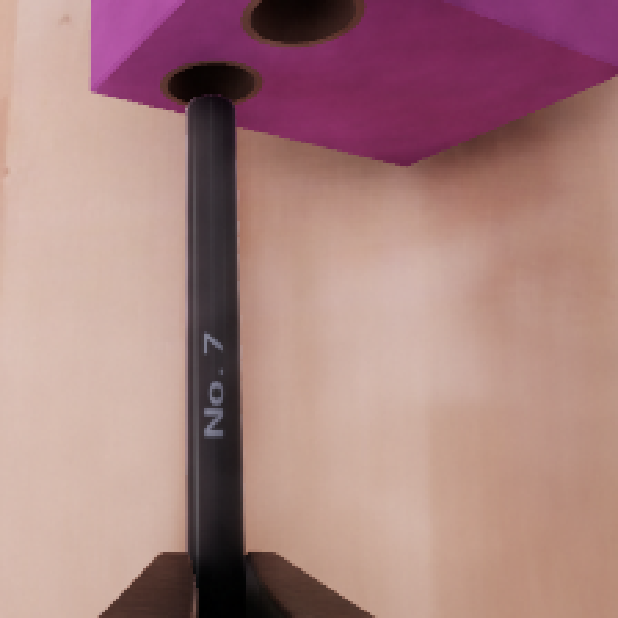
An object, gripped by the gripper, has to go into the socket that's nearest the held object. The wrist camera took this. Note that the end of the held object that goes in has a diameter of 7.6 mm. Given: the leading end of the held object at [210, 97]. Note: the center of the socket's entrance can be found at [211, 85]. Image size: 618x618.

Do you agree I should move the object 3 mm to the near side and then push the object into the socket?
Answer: Not yet. That move goes the wrong way. Move the object 3 mm to the far side. Then push it straight in.
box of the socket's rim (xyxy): [167, 64, 255, 105]
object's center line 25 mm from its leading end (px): [212, 267]
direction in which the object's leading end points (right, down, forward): [0.00, -0.99, 0.16]
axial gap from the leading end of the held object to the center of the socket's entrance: 3 mm
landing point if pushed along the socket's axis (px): [209, 75]
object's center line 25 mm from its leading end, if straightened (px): [213, 266]
